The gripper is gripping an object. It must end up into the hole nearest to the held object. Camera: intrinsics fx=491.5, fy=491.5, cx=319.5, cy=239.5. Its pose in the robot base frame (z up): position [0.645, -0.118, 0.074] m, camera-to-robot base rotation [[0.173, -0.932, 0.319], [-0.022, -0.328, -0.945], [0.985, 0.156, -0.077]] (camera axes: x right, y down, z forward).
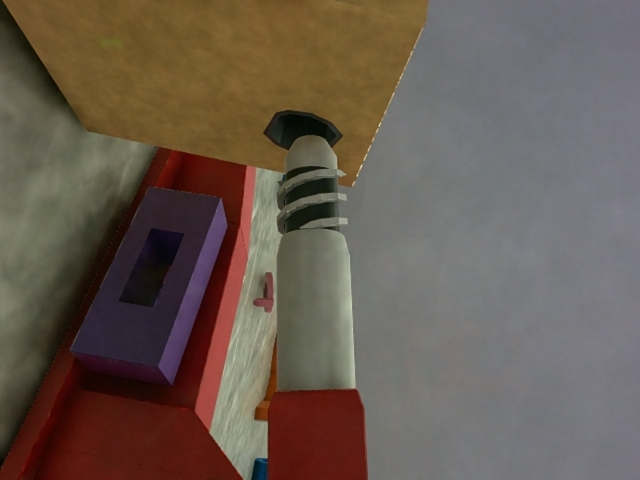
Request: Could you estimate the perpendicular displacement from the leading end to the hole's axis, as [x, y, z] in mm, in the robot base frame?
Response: [0.0, -4.9, -2.8]

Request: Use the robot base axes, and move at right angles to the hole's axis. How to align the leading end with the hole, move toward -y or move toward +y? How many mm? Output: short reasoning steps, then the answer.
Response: Move to the right ≈ -2.0 mm, along [0.00, -0.15, 0.99]
Move away from the viewer ≈ 5.2 mm, along [0.00, -0.99, -0.15]
y: -2.0 × -0.15 + 5.2 × -0.99 = -4.8 mm
So: 4.8 mm -y

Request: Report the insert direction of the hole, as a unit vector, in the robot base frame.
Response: [1.00, 0.00, 0.00]

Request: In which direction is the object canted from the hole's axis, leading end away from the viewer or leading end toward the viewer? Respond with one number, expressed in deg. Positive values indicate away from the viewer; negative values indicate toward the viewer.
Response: -2

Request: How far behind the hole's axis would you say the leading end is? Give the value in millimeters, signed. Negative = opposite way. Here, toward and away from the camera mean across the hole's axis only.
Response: -5.2

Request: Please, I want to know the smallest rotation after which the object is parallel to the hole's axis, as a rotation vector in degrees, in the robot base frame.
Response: [0, -11, -3]

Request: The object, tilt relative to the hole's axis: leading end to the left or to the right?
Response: left
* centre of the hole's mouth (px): (302, 134)
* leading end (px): (310, 141)
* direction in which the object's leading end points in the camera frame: [-0.03, -0.96, 0.27]
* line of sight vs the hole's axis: 60 degrees
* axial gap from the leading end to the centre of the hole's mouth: 4.3 mm
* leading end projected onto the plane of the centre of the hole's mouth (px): (313, 124)
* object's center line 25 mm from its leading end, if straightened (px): (287, 253)
